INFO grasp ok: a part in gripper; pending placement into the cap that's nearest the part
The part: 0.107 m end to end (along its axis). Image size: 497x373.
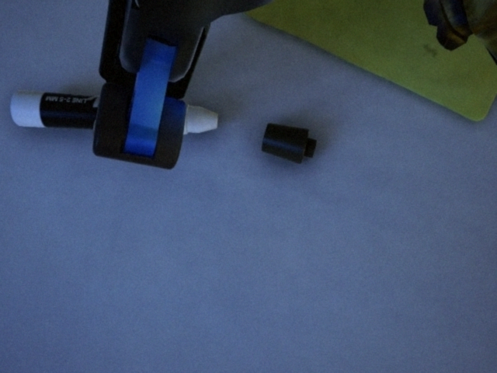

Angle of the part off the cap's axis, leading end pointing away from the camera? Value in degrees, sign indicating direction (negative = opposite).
9
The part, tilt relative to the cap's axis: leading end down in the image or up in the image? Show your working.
Leading end at (217, 120)
50 mm back along its center line: (125, 115)
If it were straight, that would be at (132, 100)
The difference has a component of 15.3 px down in the image
At about 1.81 px/mm, that's 15.3 / 1.81 = 8.5 mm
Its back end leans asin(8.5 / 50) = 10° that way, so its leading end points up in the image
=> Up
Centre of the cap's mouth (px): (265, 137)
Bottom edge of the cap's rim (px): (261, 150)
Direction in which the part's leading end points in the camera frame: [1.00, 0.06, 0.04]
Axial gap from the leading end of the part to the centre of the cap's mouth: 28.0 mm
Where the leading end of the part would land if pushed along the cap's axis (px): (266, 132)
